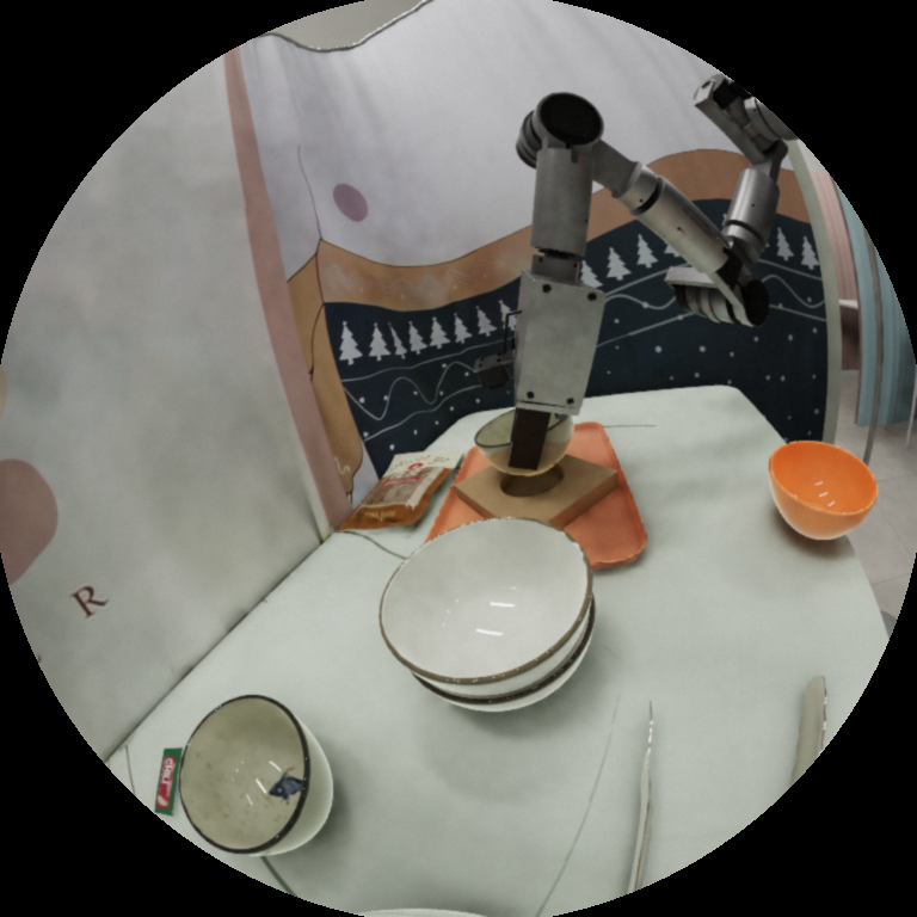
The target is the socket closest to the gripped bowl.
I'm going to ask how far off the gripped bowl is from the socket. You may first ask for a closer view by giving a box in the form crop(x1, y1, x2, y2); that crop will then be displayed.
crop(480, 400, 620, 540)
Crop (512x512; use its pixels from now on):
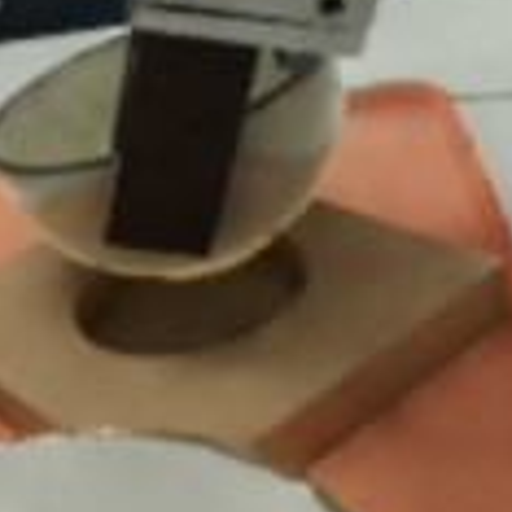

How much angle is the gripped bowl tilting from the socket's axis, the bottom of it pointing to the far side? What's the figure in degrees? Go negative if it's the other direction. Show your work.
If it were straight, the gripped bowl would be seen about 63° from end-on
It's seen about 64° from end-on
Its top leans 64 - 63 = 1° to the far side, so its bottom points to the near side
Answer: -1

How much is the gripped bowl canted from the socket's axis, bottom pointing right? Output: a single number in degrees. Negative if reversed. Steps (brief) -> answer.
Bottom at (211, 238)
10 mm back along its center line: (202, 212)
If it were straight, that would be at (205, 211)
The difference has a component of 3.0 px left
At about 3.15 px/mm, that's 3.0 / 3.15 = 1.0 mm
Its top leans asin(1.0 / 10) = 6° that way, so its bottom points right
Answer: 6
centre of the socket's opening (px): (190, 286)
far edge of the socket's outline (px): (178, 233)
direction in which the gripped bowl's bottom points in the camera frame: [0.40, 0.85, 0.34]
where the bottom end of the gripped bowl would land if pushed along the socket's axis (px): (216, 258)
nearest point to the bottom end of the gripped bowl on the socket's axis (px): (185, 266)
